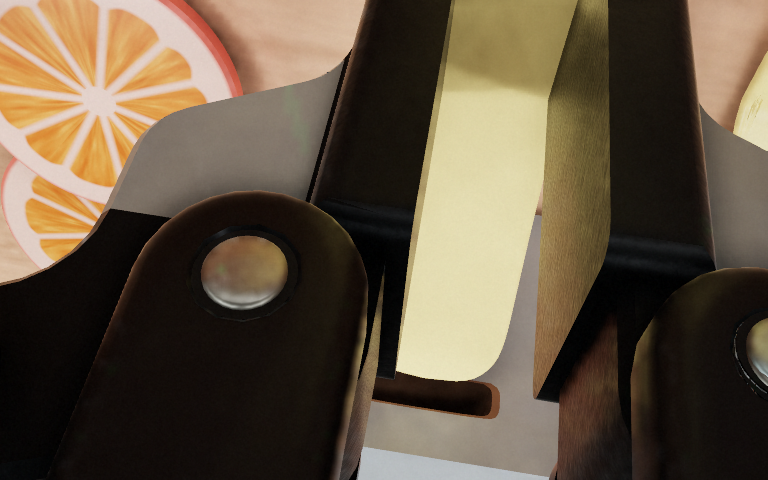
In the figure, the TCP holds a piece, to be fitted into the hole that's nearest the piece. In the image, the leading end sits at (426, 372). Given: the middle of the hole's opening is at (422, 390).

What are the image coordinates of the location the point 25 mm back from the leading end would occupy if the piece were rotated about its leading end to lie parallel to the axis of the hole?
(444, 289)
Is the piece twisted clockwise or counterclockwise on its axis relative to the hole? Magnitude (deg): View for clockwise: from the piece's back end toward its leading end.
1° clockwise
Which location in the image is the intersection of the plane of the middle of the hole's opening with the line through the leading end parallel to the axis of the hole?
(422, 390)
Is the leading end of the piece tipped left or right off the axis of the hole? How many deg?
1° right
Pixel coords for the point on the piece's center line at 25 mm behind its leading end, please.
(439, 301)
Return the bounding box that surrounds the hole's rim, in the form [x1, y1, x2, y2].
[350, 363, 492, 418]
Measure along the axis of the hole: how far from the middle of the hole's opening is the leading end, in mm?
6.9 mm
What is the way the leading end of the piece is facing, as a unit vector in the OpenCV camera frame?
[-0.03, 0.58, 0.82]
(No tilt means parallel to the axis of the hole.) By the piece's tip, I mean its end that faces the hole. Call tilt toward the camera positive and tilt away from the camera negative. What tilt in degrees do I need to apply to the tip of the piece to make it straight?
+5°
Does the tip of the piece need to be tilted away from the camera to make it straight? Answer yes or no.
no
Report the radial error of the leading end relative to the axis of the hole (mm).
0.1
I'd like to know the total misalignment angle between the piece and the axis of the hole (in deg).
5
